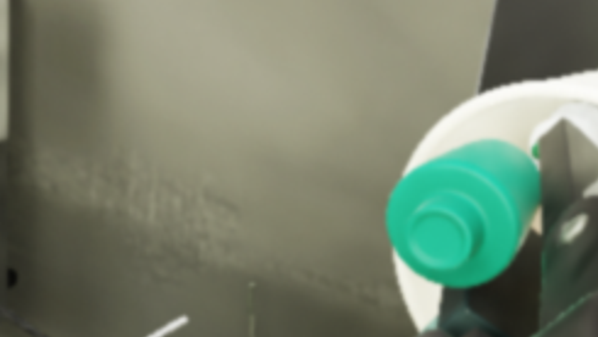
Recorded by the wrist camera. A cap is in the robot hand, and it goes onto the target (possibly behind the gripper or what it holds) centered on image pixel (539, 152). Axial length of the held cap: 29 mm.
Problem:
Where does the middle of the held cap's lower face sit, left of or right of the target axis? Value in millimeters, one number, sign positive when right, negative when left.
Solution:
-0.4

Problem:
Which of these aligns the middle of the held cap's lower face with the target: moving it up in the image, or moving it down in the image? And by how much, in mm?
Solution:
up, 0.4 mm

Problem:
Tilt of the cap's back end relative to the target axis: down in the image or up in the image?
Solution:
up

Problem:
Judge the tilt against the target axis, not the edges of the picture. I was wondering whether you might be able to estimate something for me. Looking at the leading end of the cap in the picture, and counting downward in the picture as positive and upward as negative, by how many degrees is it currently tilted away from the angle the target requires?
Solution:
+3°
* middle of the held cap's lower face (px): (495, 184)
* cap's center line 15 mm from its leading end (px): (466, 208)
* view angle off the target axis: 25°
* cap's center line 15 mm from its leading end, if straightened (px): (454, 213)
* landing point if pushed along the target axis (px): (537, 155)
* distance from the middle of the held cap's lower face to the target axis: 0.6 mm
